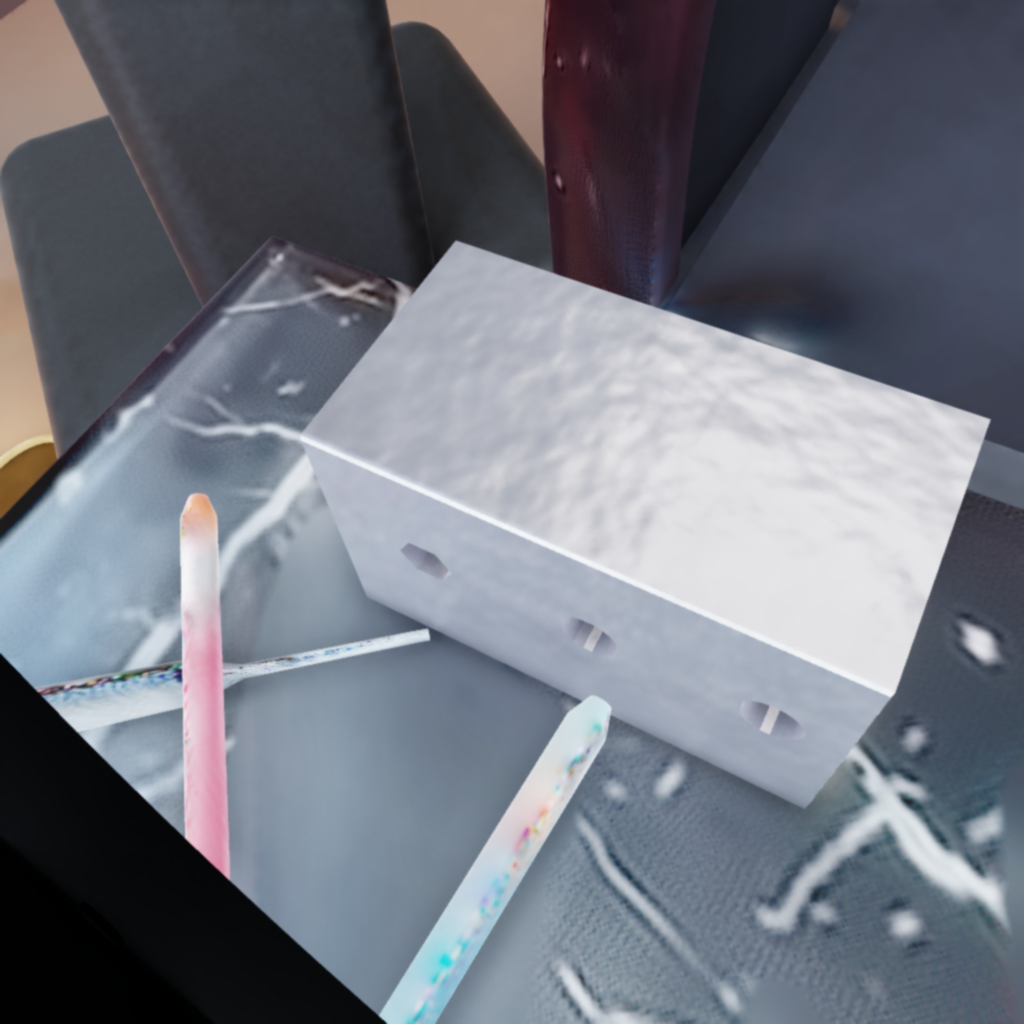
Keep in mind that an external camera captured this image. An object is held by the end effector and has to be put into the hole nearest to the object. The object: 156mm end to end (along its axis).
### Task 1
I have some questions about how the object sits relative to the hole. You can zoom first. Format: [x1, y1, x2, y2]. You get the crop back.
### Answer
[500, 540, 840, 880]
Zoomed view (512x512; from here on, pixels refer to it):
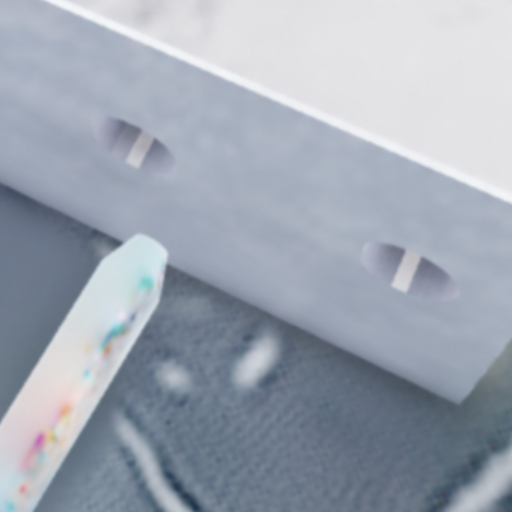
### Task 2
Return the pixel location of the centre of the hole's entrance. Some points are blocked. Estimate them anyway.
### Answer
(131, 145)
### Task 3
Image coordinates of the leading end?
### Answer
(151, 245)
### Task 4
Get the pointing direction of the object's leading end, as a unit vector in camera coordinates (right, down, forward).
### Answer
[0.53, -0.71, 0.46]
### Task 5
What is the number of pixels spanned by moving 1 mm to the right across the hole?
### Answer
9.0
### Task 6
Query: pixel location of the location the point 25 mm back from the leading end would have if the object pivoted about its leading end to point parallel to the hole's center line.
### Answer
(41, 460)
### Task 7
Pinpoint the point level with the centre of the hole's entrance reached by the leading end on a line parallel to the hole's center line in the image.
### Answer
(189, 170)
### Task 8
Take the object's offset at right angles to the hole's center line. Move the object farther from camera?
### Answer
Yes
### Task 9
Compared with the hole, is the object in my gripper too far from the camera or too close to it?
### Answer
It's too close to the camera.
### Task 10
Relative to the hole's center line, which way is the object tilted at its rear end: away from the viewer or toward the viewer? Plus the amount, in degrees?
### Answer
toward, 2 degrees
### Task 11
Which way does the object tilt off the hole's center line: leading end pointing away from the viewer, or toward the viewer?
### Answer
away
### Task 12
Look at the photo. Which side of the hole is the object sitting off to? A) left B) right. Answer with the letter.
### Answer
B
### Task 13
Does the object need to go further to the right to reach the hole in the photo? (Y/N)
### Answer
N
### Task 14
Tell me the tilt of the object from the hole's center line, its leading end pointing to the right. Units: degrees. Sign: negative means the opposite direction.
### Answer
4
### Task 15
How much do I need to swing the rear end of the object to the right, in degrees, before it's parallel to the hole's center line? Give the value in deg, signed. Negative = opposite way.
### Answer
4
